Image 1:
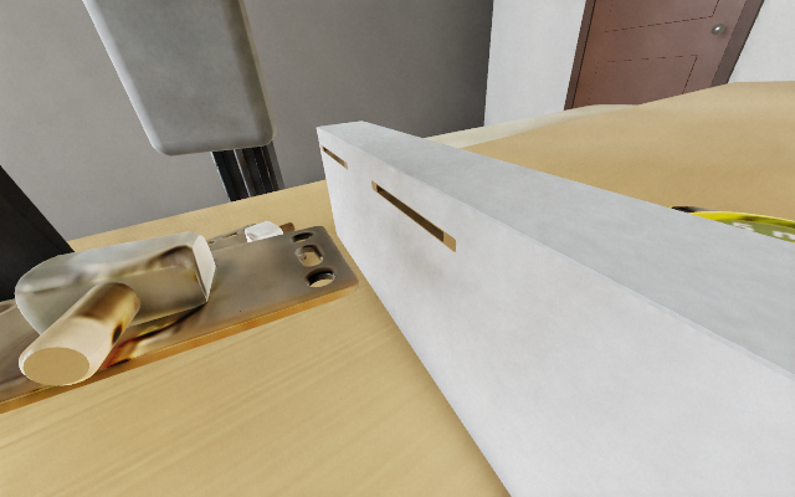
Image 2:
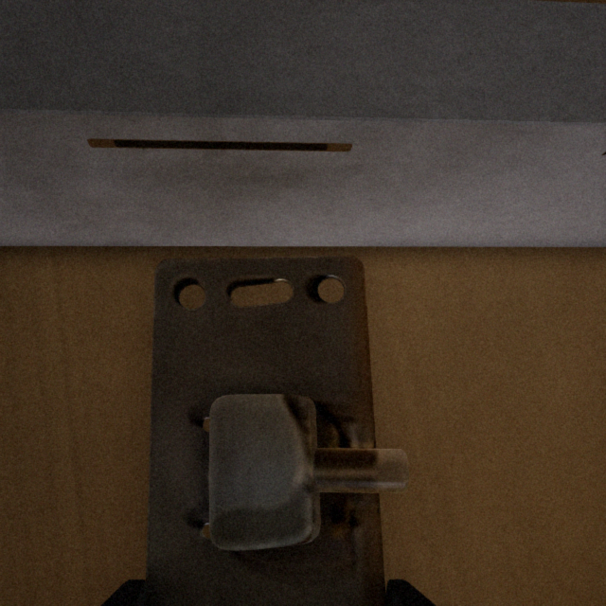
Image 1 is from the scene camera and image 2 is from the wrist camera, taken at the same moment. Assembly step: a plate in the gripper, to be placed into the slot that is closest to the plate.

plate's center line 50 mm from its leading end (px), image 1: (75,322)
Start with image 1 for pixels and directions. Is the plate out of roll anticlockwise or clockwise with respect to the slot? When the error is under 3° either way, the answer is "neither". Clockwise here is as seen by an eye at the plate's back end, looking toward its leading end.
anticlockwise
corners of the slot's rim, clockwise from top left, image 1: (376,184), (443,232), (443,242), (377,192)
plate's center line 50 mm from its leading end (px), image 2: (264,539)
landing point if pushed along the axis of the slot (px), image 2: (256,154)
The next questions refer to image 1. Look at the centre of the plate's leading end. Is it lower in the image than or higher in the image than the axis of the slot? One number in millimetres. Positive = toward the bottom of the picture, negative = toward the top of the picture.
6
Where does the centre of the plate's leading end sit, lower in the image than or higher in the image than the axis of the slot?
lower
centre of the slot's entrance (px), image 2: (222,145)
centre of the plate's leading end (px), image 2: (258,256)
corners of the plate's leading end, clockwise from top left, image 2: (156,258), (359,250), (358,253), (158,261)
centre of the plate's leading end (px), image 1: (339,249)
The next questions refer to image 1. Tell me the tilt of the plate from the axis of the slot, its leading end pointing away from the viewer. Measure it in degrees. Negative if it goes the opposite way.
0
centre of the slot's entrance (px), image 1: (403,208)
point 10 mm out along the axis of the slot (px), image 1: (370,216)
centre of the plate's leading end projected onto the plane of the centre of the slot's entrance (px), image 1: (415,228)
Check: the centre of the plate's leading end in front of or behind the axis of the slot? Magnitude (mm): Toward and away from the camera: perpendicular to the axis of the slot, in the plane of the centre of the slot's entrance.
in front, 4 mm
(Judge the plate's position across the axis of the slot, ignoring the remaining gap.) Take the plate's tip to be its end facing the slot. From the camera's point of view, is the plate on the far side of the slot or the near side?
The near side
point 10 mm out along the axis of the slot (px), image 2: (223,194)
